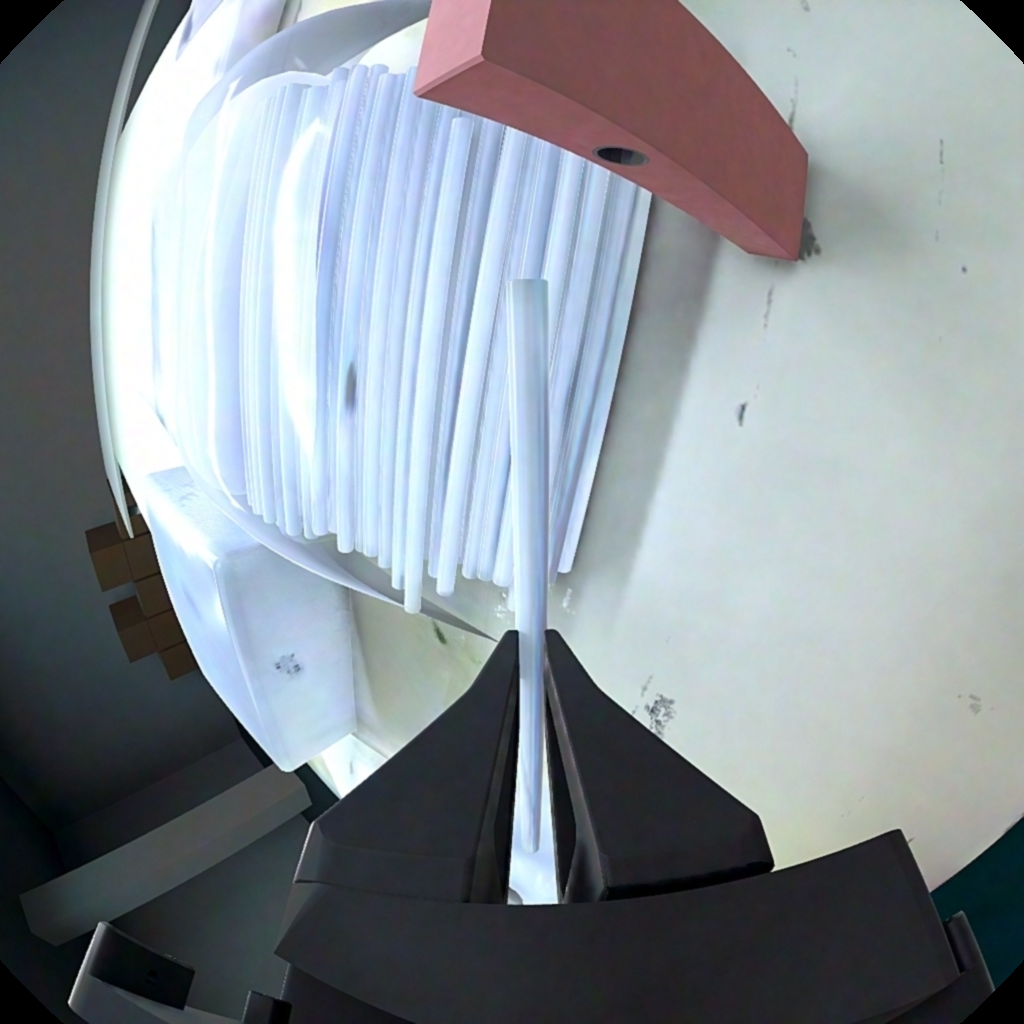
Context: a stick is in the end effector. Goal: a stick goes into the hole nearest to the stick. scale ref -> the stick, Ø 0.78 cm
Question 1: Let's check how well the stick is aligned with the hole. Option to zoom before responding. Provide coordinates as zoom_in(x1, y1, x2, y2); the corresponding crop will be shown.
zoom_in(350, 40, 690, 380)
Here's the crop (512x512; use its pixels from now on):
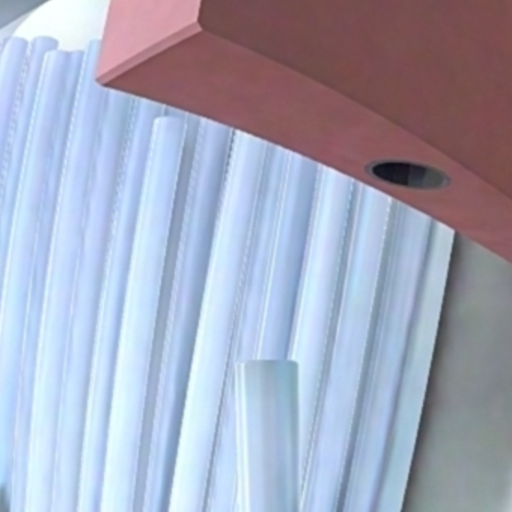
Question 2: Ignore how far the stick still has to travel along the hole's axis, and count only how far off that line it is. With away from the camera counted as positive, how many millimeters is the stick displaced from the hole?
-2.0 mm
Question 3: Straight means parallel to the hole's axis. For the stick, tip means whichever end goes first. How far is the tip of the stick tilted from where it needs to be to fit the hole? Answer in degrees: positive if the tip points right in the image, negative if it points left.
-8°
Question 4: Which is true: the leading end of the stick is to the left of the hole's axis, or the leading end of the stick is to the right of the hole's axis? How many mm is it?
Left, 13.9 mm
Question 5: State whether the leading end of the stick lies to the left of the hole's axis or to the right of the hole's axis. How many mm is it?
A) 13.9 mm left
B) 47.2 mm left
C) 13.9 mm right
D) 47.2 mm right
A
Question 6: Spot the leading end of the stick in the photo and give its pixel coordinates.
(267,361)
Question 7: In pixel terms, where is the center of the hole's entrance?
(407,175)
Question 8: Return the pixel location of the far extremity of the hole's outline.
(403,185)
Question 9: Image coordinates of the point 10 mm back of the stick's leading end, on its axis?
(268,440)
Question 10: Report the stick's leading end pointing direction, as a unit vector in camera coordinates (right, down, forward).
[-0.03, -0.90, -0.43]
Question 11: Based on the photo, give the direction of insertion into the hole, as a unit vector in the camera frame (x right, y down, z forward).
[0.12, -0.90, -0.42]
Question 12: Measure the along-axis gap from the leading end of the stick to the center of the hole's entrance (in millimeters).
27.7 mm
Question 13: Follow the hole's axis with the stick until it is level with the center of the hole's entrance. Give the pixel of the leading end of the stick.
(295,153)
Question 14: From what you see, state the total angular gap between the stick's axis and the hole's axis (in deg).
8 degrees
